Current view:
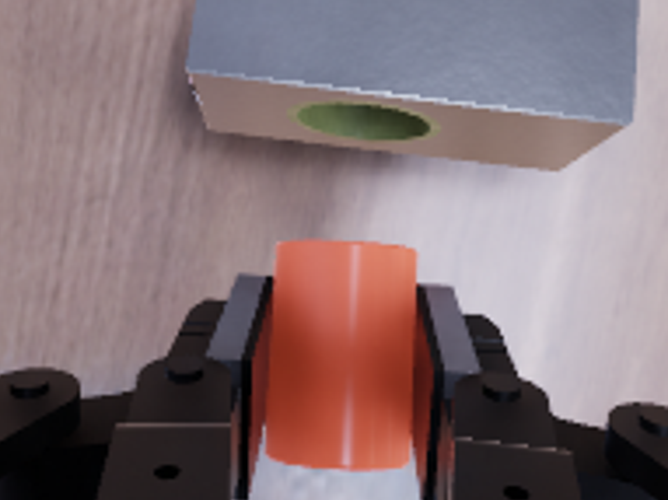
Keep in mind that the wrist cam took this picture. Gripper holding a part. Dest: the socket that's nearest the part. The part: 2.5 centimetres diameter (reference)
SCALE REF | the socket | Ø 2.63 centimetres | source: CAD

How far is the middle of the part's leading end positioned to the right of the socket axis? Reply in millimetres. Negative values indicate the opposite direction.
-1
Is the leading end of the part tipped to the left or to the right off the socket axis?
left
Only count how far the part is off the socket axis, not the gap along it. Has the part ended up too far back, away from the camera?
No
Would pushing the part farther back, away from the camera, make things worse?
No
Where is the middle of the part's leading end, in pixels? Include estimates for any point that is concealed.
[346, 247]
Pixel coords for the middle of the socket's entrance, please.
[363, 122]
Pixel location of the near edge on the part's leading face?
[347, 240]
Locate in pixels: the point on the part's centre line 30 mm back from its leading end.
[338, 424]
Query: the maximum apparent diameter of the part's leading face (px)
143 px
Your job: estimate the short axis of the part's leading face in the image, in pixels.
13 px
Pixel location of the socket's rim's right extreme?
[430, 130]
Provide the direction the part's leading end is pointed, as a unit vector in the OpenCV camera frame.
[0.05, -0.98, 0.18]
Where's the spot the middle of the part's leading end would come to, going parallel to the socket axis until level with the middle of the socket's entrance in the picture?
[362, 103]
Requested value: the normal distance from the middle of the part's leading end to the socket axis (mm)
14 mm
